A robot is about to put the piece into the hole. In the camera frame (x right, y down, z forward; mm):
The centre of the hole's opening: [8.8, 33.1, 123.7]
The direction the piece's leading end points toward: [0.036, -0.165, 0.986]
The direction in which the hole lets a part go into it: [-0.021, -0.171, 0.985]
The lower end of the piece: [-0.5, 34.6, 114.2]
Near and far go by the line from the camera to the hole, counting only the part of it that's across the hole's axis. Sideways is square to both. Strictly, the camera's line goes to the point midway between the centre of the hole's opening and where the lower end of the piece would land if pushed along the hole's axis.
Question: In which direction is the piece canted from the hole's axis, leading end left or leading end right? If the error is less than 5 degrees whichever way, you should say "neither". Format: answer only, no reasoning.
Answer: neither
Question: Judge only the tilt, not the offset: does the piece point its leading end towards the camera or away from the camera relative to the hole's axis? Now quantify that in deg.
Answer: Away, 1 degree
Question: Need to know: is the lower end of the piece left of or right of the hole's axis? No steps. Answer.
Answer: Left
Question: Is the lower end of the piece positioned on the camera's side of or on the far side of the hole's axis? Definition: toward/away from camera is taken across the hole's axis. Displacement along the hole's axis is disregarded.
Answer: Camera's side
